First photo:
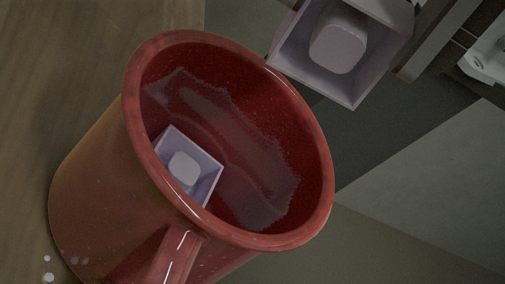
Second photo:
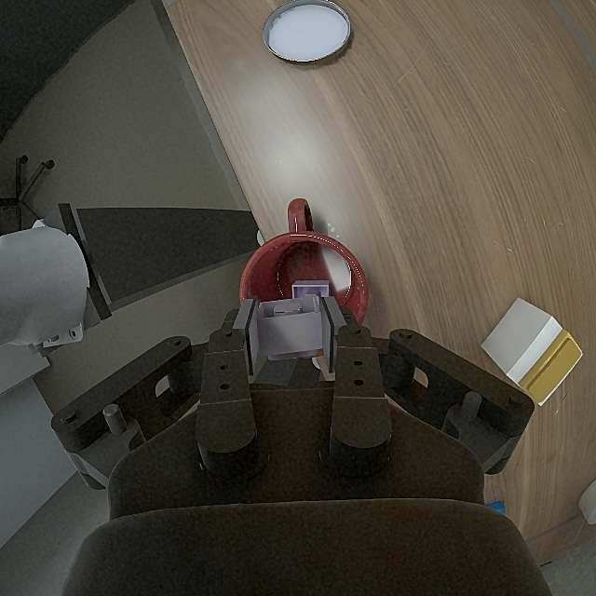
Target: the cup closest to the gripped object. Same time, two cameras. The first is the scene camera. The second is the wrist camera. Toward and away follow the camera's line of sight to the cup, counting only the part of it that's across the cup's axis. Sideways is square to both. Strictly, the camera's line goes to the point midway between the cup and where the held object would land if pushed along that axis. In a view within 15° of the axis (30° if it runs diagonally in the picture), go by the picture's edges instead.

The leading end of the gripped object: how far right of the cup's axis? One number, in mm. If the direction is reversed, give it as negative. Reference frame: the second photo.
-1.0

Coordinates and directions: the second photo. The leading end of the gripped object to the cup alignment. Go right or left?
Right

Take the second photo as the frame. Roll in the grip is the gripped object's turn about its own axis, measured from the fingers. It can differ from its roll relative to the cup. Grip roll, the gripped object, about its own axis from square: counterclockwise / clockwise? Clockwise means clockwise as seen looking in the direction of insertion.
Counterclockwise

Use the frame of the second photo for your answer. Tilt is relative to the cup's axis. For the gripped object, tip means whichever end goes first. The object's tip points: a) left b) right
a

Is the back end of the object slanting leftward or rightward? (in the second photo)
It slants rightward.
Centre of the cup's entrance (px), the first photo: (241, 129)
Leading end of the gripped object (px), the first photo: (313, 71)
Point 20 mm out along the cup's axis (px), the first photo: (276, 99)
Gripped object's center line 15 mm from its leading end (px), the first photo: (337, 36)
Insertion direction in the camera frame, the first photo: [-0.60, 0.50, 0.62]
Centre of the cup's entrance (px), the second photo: (301, 298)
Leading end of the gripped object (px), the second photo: (289, 314)
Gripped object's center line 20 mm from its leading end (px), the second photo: (290, 326)
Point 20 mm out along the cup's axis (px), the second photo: (296, 306)
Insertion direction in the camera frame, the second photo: [0.17, -0.25, 0.95]
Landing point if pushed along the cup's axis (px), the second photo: (300, 298)
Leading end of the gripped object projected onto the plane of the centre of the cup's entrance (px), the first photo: (244, 130)
